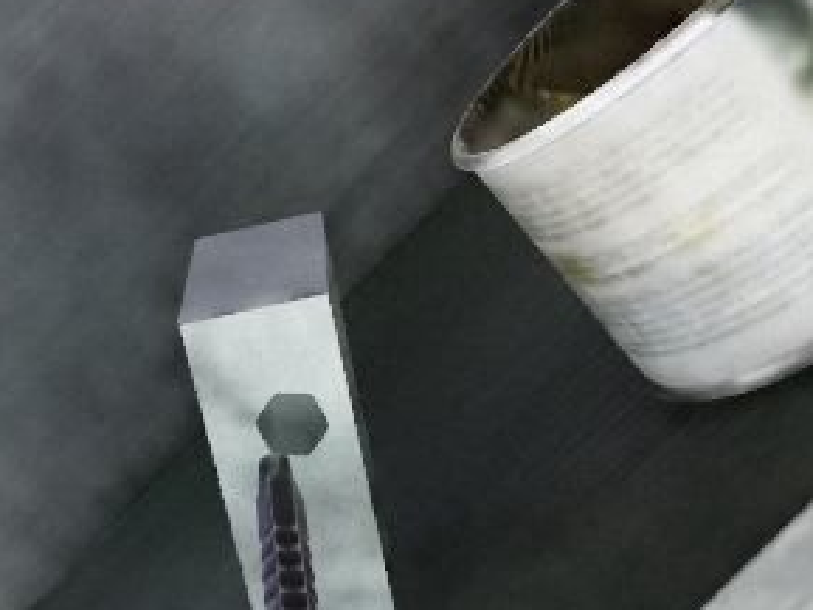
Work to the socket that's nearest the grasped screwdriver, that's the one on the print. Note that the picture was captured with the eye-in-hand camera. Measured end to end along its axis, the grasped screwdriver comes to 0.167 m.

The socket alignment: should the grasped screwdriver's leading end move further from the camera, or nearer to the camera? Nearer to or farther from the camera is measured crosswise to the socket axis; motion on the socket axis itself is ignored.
nearer
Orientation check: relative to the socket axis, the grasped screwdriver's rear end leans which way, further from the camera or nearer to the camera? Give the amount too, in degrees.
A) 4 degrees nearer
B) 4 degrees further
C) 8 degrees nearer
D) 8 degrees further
B
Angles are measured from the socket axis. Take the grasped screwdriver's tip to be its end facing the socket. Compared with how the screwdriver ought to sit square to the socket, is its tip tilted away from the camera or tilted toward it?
Toward it
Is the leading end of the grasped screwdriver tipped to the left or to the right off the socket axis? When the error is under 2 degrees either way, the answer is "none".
left
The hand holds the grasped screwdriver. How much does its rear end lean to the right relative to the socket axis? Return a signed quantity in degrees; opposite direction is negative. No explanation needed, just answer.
3
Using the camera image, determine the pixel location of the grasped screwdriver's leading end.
[274, 456]
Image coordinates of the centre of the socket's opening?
[292, 424]
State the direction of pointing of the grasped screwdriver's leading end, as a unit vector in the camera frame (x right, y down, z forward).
[-0.05, -0.52, 0.86]
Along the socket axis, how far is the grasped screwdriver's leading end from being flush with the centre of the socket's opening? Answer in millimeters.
5 mm
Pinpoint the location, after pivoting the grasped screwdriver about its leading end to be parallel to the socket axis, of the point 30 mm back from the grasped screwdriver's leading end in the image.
[273, 547]
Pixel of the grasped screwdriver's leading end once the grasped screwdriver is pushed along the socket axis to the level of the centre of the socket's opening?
[274, 443]
